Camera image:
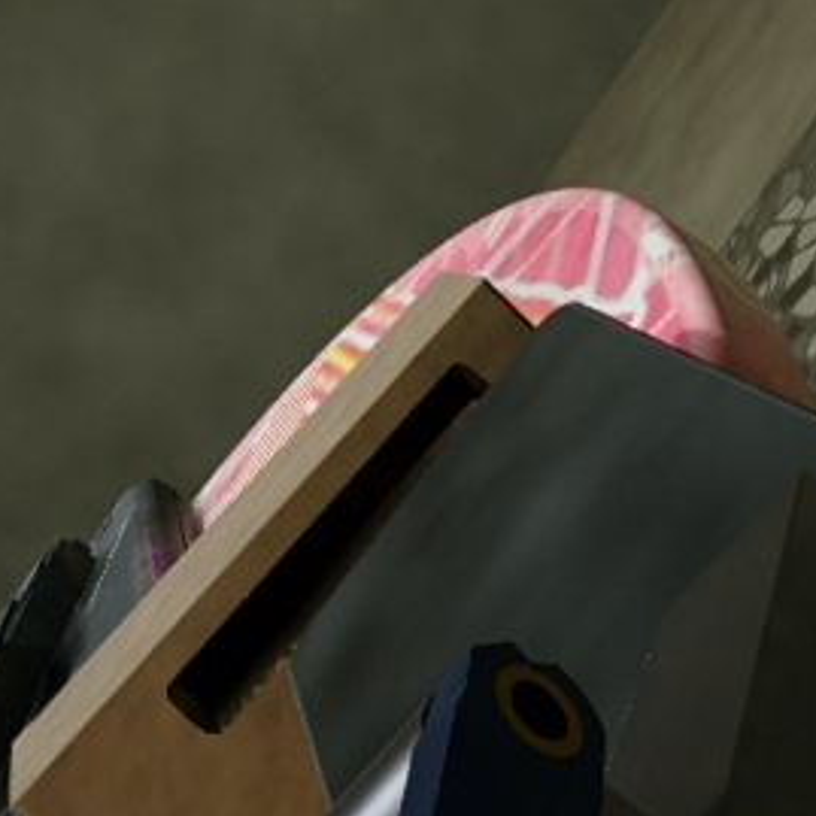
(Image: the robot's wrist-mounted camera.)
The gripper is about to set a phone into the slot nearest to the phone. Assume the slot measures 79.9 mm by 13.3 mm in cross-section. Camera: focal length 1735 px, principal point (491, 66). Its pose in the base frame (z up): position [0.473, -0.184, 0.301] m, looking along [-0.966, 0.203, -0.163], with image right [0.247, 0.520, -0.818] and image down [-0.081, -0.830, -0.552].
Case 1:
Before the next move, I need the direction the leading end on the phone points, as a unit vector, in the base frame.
[-1.00, 0.08, 0.00]
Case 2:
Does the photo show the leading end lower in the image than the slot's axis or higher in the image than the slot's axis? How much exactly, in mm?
15.3 mm higher
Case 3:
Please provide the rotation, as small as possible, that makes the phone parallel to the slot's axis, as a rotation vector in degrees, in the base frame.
[0, 0, 4]
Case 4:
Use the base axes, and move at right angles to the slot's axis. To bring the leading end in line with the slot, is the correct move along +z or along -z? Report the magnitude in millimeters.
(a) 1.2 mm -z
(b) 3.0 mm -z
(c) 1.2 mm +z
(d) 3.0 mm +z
c
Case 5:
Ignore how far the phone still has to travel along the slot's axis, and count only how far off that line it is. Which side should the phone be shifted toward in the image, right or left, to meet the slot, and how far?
Left, 11.2 mm
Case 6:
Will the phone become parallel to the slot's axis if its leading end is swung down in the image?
yes
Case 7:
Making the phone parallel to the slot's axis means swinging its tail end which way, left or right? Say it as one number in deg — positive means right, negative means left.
2.3
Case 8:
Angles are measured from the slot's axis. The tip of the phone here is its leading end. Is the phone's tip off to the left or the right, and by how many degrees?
The right, 2.3°
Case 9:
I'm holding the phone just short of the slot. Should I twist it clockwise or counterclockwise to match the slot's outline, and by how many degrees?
Clockwise, 5.1 degrees.
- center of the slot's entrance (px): (340, 544)
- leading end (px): (441, 485)
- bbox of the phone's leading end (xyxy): [294, 310, 582, 667]
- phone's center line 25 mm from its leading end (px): (471, 521)
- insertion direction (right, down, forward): [-0.25, 0.08, 0.97]
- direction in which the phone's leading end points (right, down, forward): [-0.21, 0.02, 0.98]
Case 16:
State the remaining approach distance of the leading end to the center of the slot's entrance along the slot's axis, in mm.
Hard to tell from nearly end-on: probably 28 to 62 mm. A look from the side would settle it.
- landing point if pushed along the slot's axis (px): (400, 457)
